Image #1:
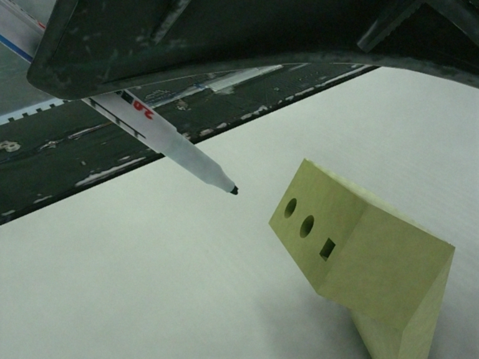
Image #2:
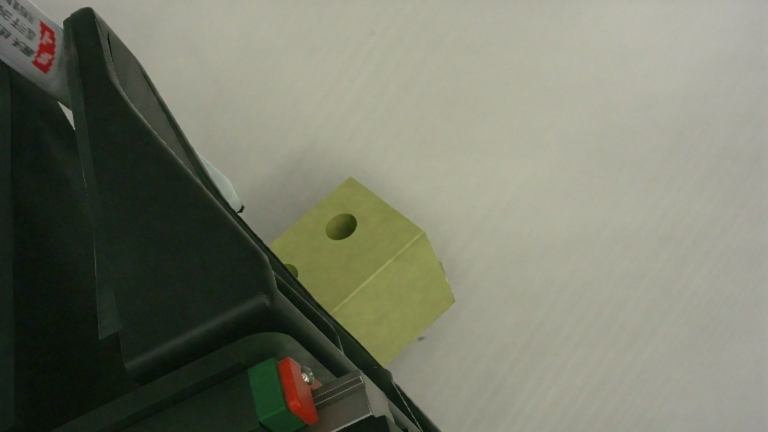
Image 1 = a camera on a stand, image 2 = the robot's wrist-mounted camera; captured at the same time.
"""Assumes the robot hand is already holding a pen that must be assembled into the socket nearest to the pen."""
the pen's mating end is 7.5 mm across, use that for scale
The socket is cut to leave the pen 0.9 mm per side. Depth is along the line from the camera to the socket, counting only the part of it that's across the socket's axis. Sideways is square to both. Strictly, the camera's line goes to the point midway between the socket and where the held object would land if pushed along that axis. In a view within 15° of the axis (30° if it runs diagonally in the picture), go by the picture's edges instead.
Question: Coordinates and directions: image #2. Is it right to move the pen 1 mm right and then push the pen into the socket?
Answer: No. That move goes the wrong way. Tilt the pen's back end 10 degrees right and 14 degrees away from the camera, pivoting on its leading end. Move the pen 1 mm left. Then slide it straight in.
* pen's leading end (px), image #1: (238, 193)
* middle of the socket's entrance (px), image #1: (306, 226)
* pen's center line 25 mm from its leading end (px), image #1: (185, 154)
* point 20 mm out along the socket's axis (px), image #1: (260, 204)
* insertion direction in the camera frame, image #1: [0.86, 0.42, 0.28]
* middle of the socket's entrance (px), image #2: (282, 277)
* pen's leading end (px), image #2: (241, 210)
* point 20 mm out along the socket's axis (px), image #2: (253, 234)
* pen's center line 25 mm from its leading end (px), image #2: (192, 171)
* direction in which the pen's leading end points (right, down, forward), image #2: [0.30, 0.35, 0.89]
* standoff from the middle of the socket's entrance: 29 mm
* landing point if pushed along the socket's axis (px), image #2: (284, 276)
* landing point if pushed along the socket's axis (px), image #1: (306, 225)
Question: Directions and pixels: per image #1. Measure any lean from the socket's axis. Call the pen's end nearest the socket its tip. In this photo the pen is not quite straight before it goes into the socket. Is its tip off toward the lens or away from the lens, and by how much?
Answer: Away from the lens, 14°
